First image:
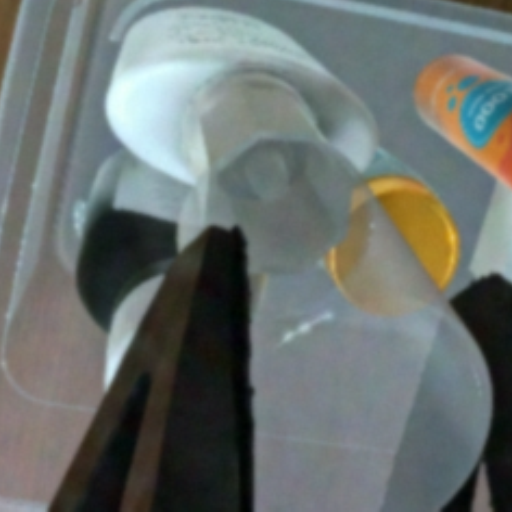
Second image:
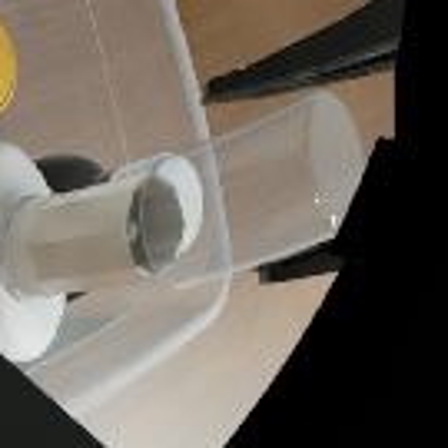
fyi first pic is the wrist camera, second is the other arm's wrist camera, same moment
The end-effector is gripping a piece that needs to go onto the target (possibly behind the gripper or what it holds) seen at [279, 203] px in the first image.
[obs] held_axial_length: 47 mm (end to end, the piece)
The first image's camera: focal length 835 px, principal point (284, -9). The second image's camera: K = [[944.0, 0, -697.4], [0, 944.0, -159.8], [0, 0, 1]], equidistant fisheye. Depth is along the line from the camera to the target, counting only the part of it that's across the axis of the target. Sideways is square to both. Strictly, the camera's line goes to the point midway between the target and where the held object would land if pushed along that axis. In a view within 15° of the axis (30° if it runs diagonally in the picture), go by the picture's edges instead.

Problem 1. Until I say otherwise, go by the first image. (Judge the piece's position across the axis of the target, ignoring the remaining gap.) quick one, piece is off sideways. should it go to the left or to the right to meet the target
to the right
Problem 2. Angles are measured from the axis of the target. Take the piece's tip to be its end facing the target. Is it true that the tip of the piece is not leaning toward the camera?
No
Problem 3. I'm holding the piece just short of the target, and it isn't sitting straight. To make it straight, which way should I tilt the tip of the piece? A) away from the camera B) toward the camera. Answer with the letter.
A
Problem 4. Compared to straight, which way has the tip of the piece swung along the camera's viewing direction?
Toward the camera
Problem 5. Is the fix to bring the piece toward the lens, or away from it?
Toward the lens, 2 mm.
